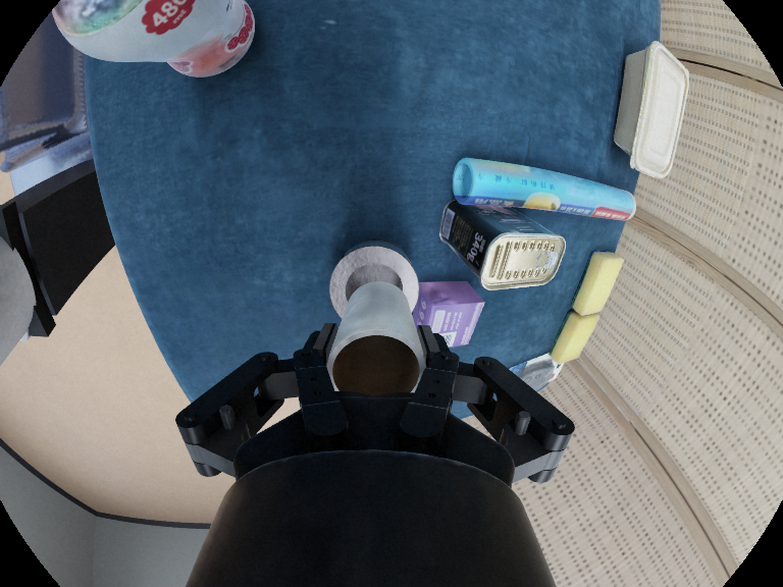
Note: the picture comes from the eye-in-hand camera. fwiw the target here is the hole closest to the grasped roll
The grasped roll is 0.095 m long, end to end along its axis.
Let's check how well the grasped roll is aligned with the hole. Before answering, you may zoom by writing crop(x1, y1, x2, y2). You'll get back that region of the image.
crop(300, 250, 470, 420)
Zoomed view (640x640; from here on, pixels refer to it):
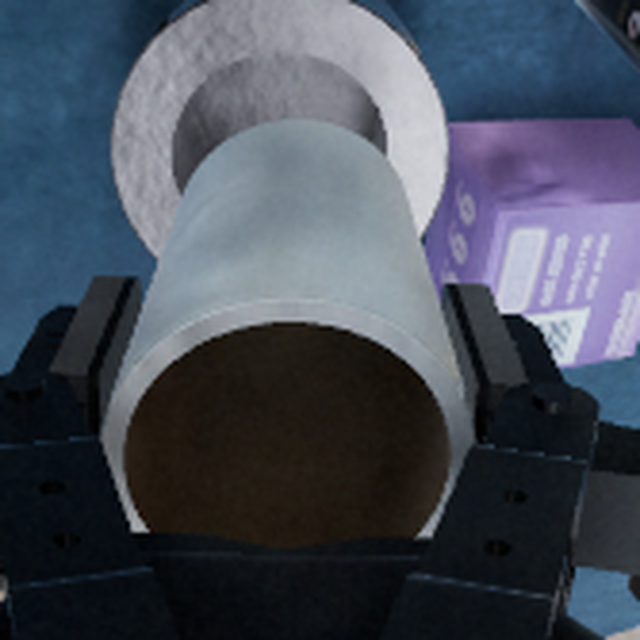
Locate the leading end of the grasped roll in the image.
[293, 228]
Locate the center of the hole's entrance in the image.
[279, 154]
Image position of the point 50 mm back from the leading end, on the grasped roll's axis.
[290, 325]
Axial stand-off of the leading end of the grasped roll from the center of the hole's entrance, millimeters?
Hard to tell from this far: probably 28 to 56 mm. A closer look would settle it.
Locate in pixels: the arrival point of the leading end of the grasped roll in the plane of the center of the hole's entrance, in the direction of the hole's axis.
[295, 176]
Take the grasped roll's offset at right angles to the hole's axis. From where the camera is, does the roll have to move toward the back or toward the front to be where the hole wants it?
front
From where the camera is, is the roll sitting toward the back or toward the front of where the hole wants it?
back
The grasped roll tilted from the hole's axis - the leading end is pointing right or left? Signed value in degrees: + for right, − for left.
0
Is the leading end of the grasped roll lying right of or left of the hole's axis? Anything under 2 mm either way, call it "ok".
Right
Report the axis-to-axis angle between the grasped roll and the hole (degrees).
1°
